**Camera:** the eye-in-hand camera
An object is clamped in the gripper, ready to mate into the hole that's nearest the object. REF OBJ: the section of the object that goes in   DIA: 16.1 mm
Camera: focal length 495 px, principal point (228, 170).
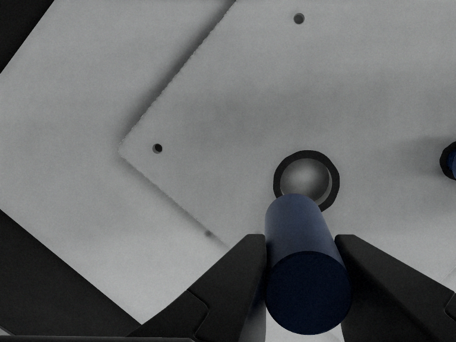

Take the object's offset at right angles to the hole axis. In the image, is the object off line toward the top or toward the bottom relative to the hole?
Toward the bottom
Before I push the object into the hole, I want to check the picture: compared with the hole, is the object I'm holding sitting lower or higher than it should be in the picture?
lower
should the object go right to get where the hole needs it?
yes
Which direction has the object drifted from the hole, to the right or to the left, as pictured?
It has drifted to the left.
